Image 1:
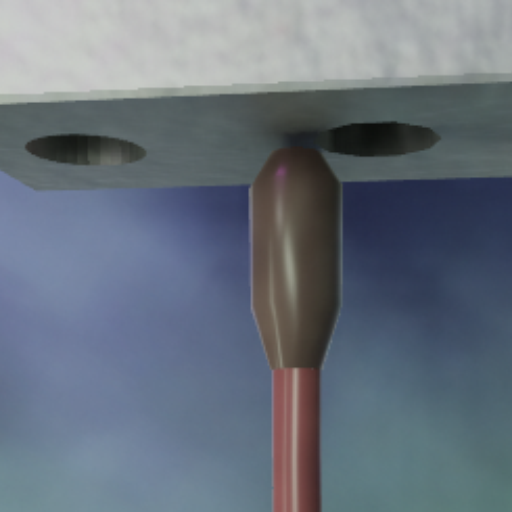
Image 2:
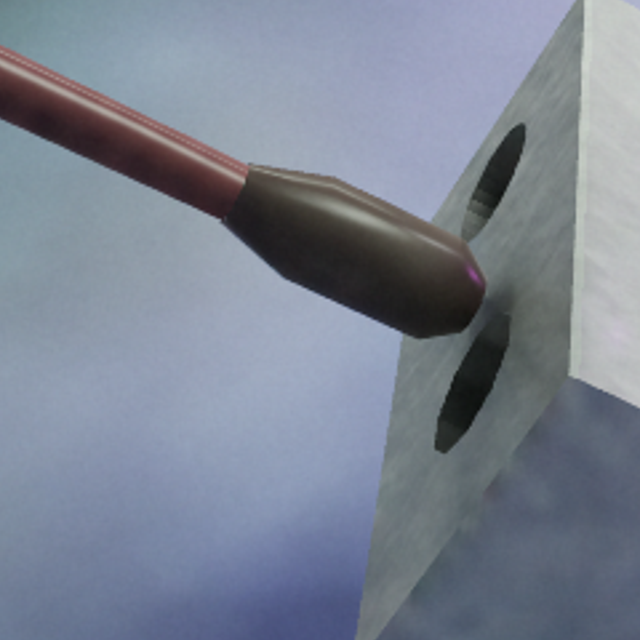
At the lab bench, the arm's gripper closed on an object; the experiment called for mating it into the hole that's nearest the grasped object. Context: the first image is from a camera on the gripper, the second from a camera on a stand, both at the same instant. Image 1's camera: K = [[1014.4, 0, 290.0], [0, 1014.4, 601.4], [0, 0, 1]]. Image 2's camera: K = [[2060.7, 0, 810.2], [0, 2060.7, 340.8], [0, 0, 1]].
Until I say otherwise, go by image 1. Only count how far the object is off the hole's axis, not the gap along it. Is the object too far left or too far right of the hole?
left
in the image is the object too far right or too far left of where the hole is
too far left
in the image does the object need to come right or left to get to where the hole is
right
